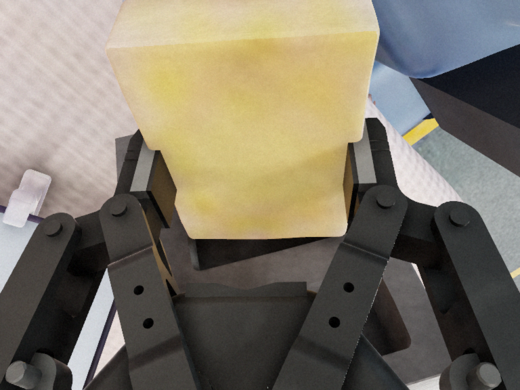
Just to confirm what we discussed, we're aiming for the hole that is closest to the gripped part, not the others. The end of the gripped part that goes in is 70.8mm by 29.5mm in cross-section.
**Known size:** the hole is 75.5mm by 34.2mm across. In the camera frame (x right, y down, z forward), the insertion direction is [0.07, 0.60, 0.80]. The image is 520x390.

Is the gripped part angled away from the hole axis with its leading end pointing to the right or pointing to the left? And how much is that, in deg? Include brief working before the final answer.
Leading end at [266, 213]
50 mm back along its center line: [256, 138]
If it were straight, that would be at [258, 136]
The difference has a component of 2.0 px to the left
At about 2.74 px/mm, that's 2.0 / 2.74 = 0.7 mm
Its back end leans asin(0.7 / 50) = 1° that way, so its leading end points to the right
Final answer: 1 degree right

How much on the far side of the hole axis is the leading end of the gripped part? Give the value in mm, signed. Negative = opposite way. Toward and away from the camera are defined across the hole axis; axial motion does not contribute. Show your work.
Leading end at [266, 213], hole at [268, 219]
Gap along the axis ≈ 0.9 mm
Pushed straight in, it lands at [266, 214]
Its miss has a component of 5.4 px further from the camera
Scale that way ≈ 1.8 px/mm
Offset = 5.4 / 1.8 = 3.0 mm
Final answer: 3.0

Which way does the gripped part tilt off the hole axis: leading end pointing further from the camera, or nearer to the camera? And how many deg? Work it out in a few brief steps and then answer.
If it were straight, the gripped part would be seen about 34° from end-on
It's seen about 34° from end-on
Its back end leans 34 - 34 = 0°
Final answer: 0 degrees

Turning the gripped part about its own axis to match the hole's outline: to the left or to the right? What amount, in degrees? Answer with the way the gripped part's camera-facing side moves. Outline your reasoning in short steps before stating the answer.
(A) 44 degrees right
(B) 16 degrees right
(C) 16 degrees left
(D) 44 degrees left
Across its leading end, its midline runs from [193, 215] to [343, 211]
Matched to the hole, that would run from [193, 232] to [338, 194]
So it's rolled about 16° to the left
Final answer: B

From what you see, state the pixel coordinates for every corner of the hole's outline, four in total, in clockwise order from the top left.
[182, 210], [333, 173], [360, 229], [193, 273]

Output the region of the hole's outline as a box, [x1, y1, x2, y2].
[182, 173, 360, 273]

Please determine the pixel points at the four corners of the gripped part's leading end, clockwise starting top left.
[196, 190], [340, 186], [346, 239], [189, 242]

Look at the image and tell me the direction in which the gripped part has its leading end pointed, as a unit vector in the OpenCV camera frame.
[0.09, 0.58, 0.81]

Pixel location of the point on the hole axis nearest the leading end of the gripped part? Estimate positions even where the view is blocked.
[268, 218]

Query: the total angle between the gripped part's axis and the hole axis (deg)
1
